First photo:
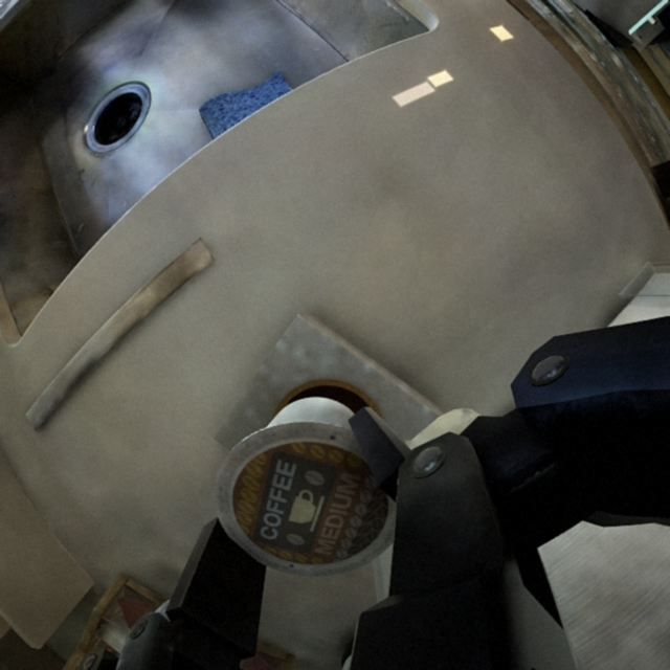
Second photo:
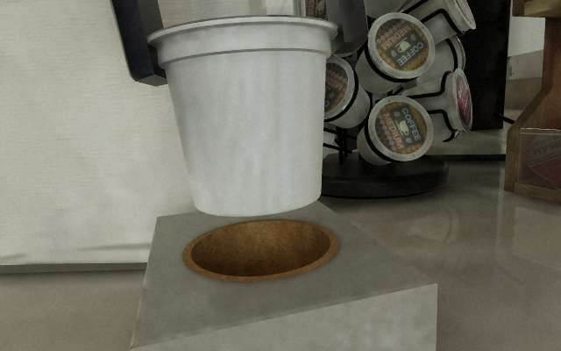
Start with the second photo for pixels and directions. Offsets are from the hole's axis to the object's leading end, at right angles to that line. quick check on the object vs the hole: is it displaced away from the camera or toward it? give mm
toward the camera, 4.5 mm

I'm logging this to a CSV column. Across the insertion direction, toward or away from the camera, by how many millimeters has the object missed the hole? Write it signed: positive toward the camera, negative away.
4.5
